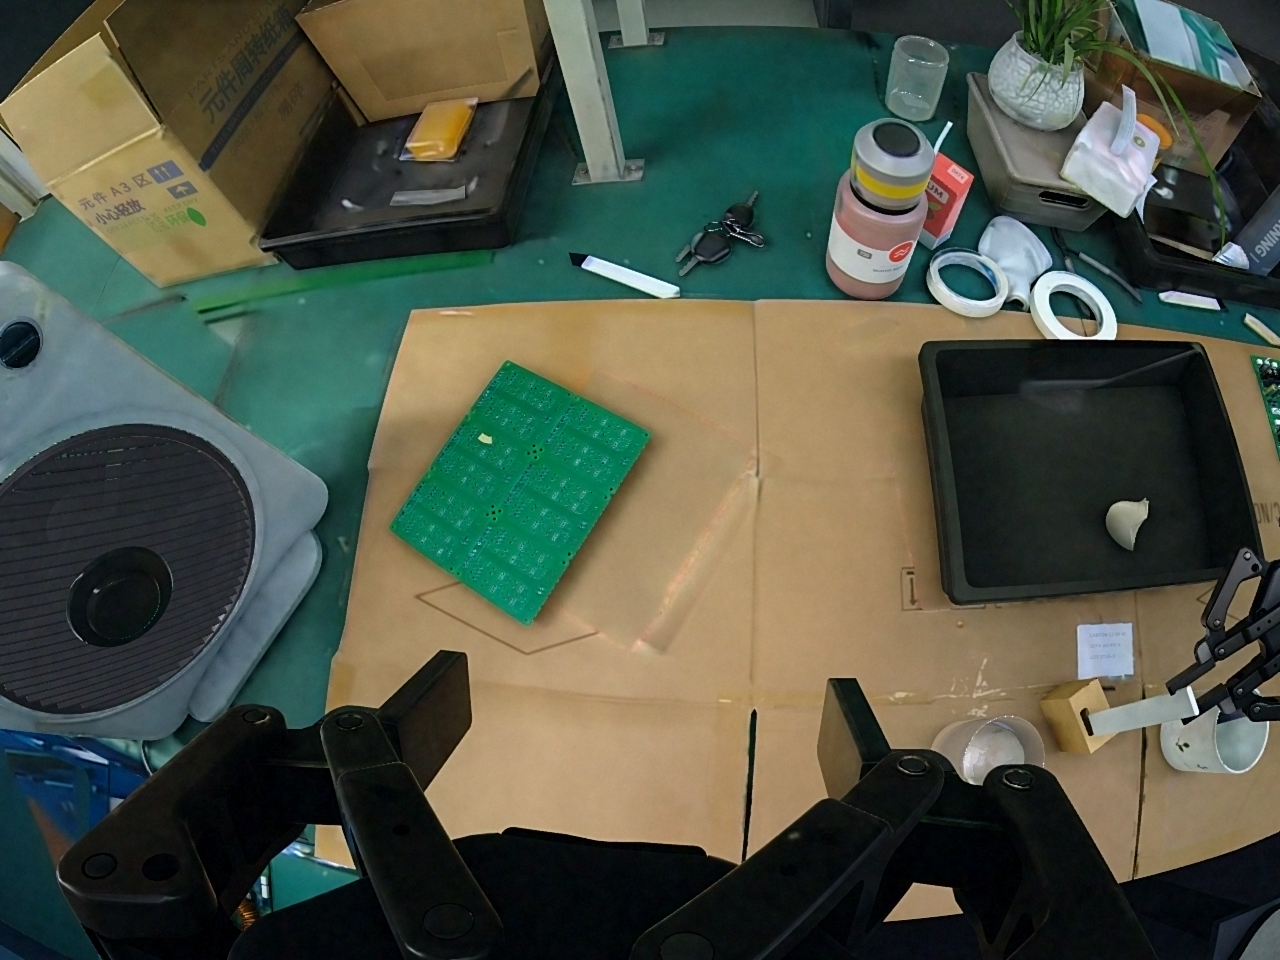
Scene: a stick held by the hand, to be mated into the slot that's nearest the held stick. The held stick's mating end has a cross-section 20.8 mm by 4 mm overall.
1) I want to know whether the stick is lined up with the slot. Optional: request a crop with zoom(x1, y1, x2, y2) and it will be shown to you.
zoom(1040, 680, 1140, 780)
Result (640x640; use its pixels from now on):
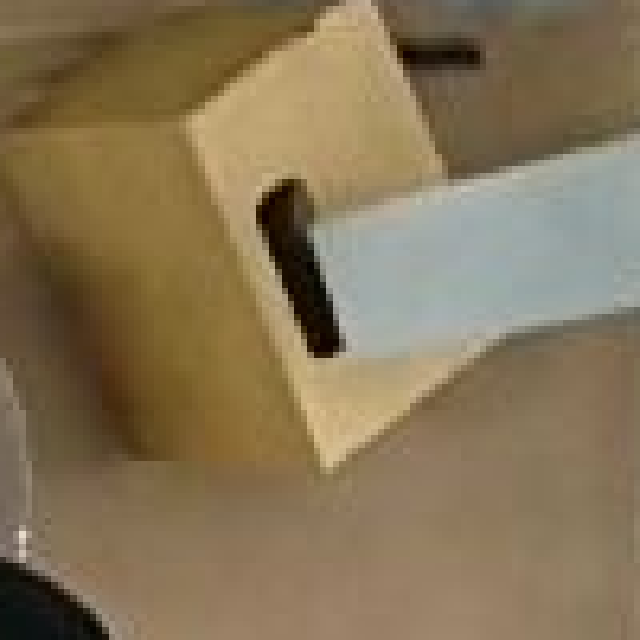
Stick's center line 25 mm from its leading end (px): (425, 268)

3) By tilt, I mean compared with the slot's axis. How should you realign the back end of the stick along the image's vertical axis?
Tilt it down

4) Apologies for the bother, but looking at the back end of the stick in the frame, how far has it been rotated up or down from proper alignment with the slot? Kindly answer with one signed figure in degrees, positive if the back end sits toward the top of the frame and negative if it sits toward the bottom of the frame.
+5.8°
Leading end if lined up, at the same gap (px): (323, 268)
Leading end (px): (338, 289)

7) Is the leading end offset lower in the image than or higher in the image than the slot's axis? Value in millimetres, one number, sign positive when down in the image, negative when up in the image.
+2.7

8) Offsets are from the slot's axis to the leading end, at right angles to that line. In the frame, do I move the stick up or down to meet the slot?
up

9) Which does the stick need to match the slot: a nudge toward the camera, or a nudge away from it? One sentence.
It needs a nudge toward the camera.

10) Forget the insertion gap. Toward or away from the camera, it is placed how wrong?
Too far away from the camera
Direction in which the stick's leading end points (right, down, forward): [0.19, 0.44, 0.88]
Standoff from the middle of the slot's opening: 4.1 mm

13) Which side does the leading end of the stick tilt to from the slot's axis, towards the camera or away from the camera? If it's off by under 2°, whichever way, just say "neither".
Away

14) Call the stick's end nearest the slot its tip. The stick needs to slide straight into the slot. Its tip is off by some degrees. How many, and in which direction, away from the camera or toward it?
5.5 degrees, away from the camera.

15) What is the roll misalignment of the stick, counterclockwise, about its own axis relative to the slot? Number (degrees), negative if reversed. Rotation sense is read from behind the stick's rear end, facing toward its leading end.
-10.7

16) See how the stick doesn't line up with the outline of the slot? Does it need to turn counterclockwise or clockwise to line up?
counterclockwise
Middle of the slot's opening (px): (308, 269)
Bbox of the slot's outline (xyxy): [255, 177, 360, 360]
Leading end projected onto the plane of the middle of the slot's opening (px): (323, 289)
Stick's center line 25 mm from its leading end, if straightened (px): (439, 287)
